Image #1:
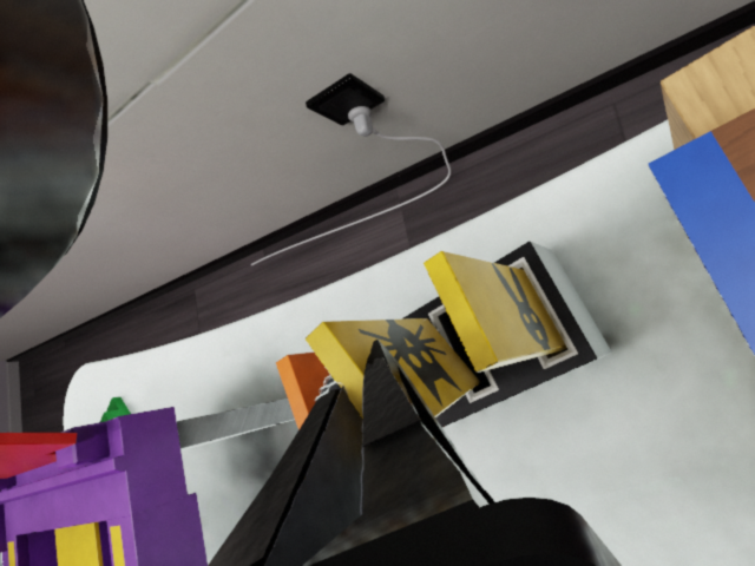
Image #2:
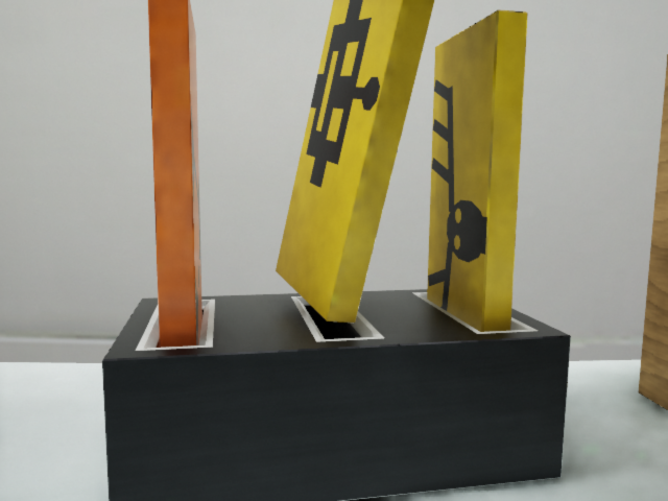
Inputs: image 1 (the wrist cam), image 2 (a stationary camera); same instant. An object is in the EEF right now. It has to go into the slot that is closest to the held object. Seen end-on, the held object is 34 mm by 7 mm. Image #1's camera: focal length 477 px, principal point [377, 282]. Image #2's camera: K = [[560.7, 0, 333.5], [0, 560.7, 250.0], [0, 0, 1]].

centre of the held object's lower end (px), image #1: [446, 354]
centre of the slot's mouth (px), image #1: [461, 349]
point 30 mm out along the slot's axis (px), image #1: [426, 355]
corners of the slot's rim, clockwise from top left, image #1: [432, 315], [451, 304], [493, 387], [471, 397]
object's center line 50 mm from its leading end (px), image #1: [409, 366]
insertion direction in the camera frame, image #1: [0.57, 0.05, 0.82]
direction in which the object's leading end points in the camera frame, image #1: [0.37, 0.06, 0.93]
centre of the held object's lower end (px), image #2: [311, 295]
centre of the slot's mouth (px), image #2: [331, 314]
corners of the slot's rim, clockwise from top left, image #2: [298, 298], [336, 296], [374, 336], [324, 338]
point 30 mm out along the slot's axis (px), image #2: [332, 186]
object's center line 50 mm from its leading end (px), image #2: [360, 77]
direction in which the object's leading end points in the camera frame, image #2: [-0.22, 0.96, 0.19]
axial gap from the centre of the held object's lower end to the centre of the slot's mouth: 4.7 mm
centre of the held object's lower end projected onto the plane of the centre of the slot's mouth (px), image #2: [310, 314]
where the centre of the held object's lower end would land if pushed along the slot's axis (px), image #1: [451, 353]

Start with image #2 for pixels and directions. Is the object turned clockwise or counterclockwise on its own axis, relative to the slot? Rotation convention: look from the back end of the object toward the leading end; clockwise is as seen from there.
counterclockwise

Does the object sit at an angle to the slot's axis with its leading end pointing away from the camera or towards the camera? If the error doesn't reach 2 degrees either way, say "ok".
away

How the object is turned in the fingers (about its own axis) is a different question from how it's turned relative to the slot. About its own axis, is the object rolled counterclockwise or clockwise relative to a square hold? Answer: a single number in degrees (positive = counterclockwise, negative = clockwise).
13

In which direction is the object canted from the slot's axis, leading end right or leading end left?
left

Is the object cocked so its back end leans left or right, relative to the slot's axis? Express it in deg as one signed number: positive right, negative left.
12

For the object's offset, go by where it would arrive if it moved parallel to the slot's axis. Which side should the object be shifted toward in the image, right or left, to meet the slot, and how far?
Right, 4.8 mm

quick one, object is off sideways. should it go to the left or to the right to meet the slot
to the right

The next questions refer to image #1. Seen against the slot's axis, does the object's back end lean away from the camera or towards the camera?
towards

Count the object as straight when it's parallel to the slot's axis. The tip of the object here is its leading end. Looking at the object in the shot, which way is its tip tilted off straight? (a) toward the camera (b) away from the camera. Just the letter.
b

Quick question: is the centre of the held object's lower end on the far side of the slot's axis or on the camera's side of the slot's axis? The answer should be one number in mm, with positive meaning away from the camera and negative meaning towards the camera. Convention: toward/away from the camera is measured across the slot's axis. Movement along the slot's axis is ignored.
4.7

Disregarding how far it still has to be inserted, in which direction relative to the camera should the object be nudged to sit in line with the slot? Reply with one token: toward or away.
toward
